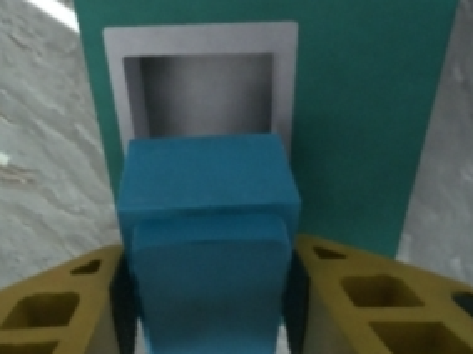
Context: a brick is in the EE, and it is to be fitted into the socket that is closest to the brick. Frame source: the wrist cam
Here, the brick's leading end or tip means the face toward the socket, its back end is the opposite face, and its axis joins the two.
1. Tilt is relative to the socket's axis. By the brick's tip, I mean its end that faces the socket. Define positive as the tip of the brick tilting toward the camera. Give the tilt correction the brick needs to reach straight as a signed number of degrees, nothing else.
-7
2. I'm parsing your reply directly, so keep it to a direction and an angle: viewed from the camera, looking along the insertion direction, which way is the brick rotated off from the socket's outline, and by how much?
clockwise 2°
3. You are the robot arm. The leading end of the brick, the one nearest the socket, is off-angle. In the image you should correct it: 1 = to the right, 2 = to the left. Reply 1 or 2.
1
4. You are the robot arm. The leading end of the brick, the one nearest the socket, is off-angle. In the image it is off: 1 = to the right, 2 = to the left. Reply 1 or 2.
2
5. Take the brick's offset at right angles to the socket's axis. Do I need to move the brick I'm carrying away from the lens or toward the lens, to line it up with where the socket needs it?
I need to move it toward the lens.
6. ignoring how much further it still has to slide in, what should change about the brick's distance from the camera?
make it closer
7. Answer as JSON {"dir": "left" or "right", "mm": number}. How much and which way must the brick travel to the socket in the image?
{"dir": "left", "mm": 1}
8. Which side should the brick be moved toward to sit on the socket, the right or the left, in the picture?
left
